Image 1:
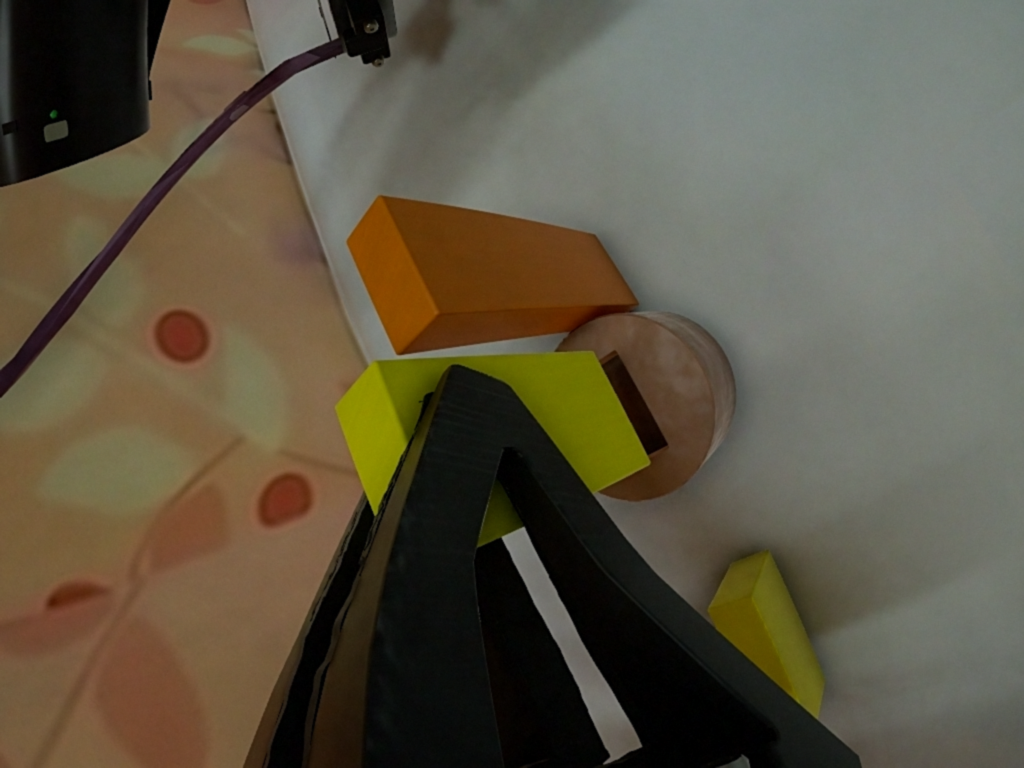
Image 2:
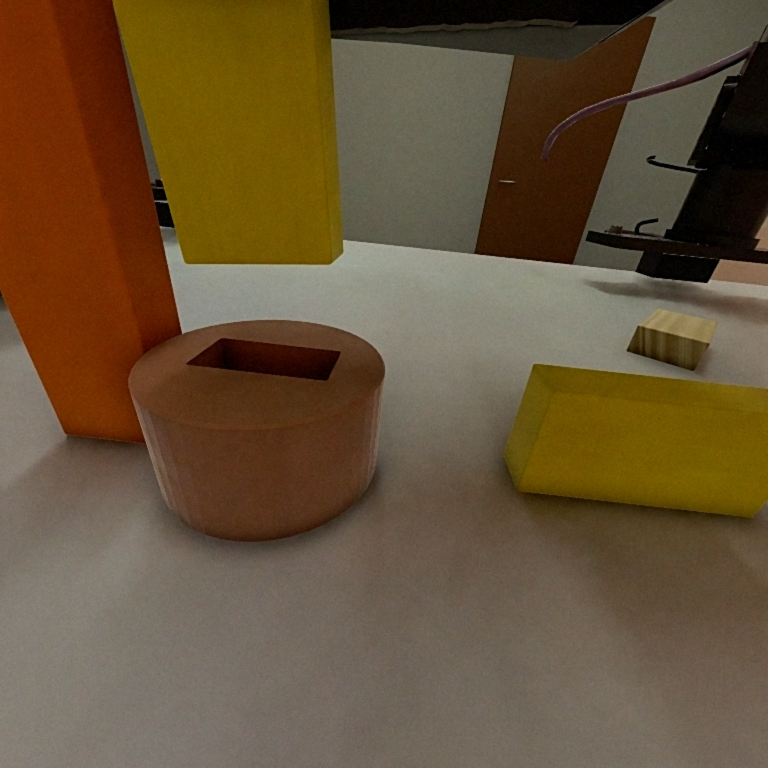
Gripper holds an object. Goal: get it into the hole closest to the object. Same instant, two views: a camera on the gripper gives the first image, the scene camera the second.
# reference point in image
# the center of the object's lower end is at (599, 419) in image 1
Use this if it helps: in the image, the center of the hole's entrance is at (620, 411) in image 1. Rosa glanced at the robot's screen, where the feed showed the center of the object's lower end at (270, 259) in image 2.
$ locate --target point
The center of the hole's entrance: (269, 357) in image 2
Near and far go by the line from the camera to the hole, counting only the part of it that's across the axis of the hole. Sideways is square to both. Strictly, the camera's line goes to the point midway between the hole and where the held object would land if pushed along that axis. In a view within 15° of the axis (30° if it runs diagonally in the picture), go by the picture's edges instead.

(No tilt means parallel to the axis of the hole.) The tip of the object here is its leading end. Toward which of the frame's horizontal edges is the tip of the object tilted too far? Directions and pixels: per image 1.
Toward the bottom edge
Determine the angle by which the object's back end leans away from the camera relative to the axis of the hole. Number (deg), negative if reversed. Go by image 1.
1
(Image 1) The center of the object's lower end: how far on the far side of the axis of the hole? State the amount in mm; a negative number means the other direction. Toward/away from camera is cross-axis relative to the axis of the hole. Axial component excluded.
-5
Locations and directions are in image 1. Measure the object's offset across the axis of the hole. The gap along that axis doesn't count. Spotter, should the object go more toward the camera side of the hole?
No
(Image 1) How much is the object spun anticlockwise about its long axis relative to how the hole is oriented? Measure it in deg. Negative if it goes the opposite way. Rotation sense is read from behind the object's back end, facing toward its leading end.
1
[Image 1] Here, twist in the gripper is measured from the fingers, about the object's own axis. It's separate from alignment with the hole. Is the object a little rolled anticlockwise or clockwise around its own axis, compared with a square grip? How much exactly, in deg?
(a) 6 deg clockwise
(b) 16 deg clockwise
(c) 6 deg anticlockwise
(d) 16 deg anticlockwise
a
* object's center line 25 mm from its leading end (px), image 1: (533, 437)
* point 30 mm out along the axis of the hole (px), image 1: (564, 438)
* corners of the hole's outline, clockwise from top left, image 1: (573, 376), (615, 349), (670, 448), (624, 470)
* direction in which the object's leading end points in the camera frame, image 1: [0.64, -0.07, 0.76]
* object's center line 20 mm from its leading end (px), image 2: (251, 143)
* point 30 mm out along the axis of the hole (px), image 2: (257, 209)
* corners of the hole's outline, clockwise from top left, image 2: (184, 364), (221, 337), (341, 351), (327, 381)
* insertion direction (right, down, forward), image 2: [-0.09, 0.87, 0.48]
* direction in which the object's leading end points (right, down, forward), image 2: [0.01, 0.88, 0.48]
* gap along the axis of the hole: 21 mm
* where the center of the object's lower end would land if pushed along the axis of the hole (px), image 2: (276, 349)
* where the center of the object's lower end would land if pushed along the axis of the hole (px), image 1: (633, 403)
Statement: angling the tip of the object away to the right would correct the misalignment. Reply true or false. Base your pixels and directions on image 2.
false
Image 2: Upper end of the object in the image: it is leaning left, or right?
left
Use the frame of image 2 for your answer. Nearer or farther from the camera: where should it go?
nearer
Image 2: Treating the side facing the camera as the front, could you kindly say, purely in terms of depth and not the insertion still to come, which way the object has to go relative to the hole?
Toward the front
